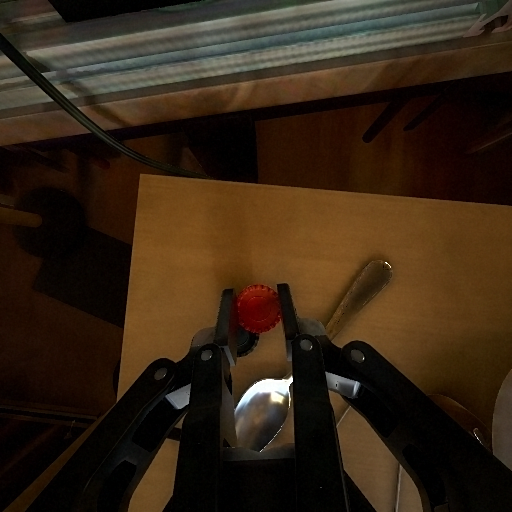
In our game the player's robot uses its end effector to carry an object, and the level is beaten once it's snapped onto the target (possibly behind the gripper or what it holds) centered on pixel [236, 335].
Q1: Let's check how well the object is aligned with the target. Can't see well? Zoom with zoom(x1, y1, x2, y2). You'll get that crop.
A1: zoom(150, 230, 330, 410)
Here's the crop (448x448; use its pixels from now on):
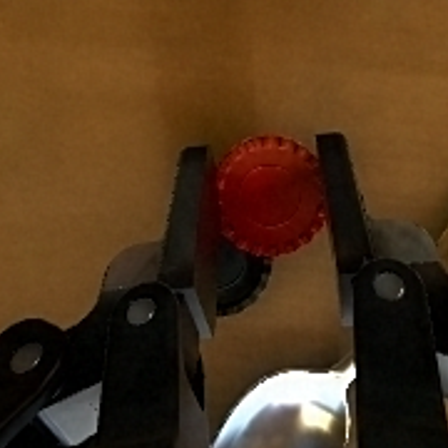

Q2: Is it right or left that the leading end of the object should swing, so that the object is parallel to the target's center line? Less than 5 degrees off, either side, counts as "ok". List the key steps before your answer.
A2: Leading end at (270, 191)
10 mm back along its center line: (269, 202)
If it were straight, that would be at (270, 202)
The difference has a component of 0.9 px left
At about 3.96 px/mm, that's 0.9 / 3.96 = 0.2 mm
Its tail end leans asin(0.2 / 10) = 1° that way, so its leading end points right
So: ok

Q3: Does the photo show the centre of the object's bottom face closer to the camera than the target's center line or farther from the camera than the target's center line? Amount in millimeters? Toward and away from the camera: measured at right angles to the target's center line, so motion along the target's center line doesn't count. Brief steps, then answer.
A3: Leading end at (270, 191), target at (215, 261)
Gap along the axis ≈ 3.2 mm
Pushed straight on, it lands at (270, 188)
Its miss has a component of 83.7 px closer to the camera
Scale that way ≈ 3.55 px/mm
Offset = 83.7 / 3.55 = 23.6 mm
So: 23.6 mm closer

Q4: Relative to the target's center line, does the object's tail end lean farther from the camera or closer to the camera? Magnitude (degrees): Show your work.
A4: If it were straight, the object would be seen about 15° from end-on
It's seen about 15° from end-on
Its tail end leans 15 - 15 = 0°
So: 0 degrees

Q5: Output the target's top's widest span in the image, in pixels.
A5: 114

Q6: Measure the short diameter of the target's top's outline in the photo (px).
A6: 111

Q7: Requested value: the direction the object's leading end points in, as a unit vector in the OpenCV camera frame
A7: [0.06, 0.00, 1.00]

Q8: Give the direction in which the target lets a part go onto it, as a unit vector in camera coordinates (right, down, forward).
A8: [0.03, 0.01, 1.00]

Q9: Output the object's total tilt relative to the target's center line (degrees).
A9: 1
